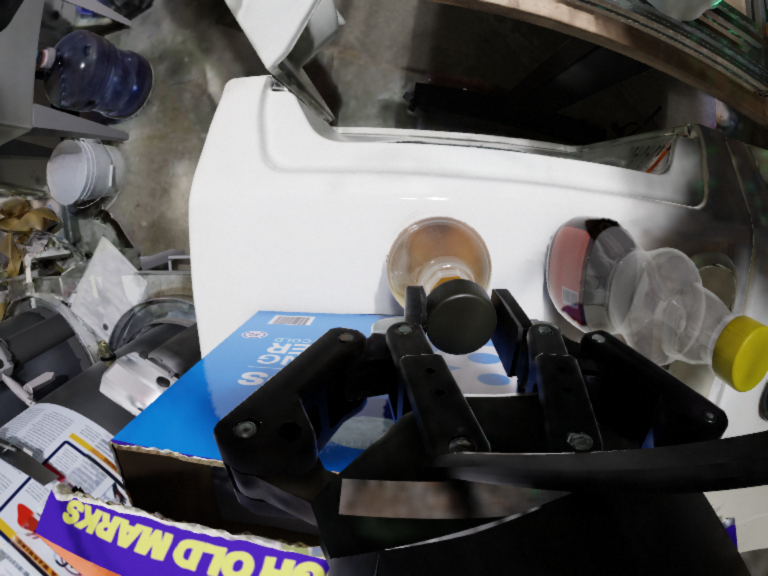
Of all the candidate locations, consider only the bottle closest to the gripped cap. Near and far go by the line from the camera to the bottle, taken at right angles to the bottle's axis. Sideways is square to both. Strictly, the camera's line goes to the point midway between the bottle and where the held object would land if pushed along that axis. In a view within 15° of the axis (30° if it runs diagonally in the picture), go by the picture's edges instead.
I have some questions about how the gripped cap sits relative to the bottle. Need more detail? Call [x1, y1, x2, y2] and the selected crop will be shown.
[370, 260, 510, 400]
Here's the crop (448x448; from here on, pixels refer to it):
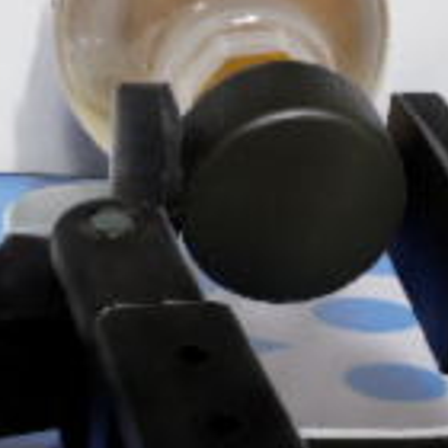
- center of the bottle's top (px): (261, 121)
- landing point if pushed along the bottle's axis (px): (262, 123)

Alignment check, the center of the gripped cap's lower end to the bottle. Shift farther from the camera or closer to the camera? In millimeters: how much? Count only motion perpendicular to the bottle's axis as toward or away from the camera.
0 mm
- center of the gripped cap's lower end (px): (278, 162)

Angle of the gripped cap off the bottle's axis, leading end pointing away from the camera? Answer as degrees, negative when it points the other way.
-10.8

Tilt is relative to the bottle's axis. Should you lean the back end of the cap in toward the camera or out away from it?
toward
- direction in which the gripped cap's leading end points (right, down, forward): [0.01, -0.42, 0.91]
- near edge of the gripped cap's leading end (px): (238, 68)
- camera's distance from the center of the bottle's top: 18.7 cm
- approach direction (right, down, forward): [0.06, -0.24, 0.97]
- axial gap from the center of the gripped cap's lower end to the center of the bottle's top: 20 mm
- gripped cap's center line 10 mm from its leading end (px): (290, 199)
